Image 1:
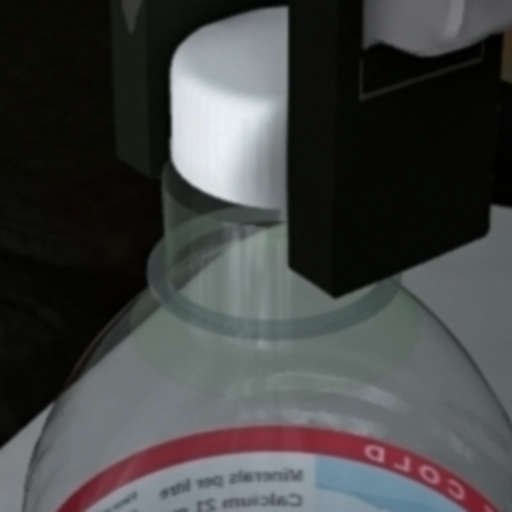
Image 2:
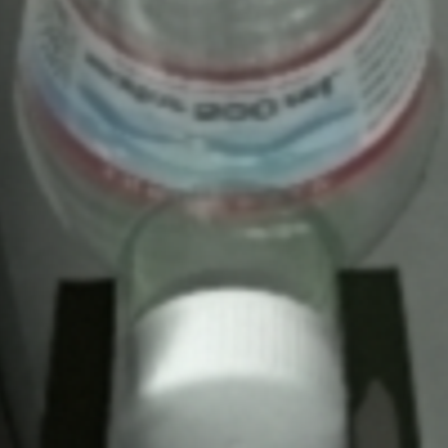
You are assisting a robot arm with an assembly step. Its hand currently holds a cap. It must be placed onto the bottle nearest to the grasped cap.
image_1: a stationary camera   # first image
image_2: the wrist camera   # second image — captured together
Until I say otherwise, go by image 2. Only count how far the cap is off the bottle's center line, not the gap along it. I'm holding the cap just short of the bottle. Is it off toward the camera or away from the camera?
It's off away from the camera.
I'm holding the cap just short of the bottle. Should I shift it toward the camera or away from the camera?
I should shift it toward the camera.
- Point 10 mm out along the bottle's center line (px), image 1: [272, 180]
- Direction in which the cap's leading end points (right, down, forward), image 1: [0.07, 0.86, 0.50]
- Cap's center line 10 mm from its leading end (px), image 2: [234, 438]
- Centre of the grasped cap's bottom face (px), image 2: [233, 370]
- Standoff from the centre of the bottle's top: 1.29 cm
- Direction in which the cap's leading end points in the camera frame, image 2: [-0.05, -0.54, 0.84]
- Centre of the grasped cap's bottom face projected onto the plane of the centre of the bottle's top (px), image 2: [232, 292]
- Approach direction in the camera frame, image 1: [0.08, 0.87, 0.49]
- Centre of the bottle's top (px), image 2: [231, 272]
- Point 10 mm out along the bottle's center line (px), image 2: [232, 333]
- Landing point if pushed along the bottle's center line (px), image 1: [298, 251]
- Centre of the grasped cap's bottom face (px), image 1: [297, 147]
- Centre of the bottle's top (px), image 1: [273, 260]
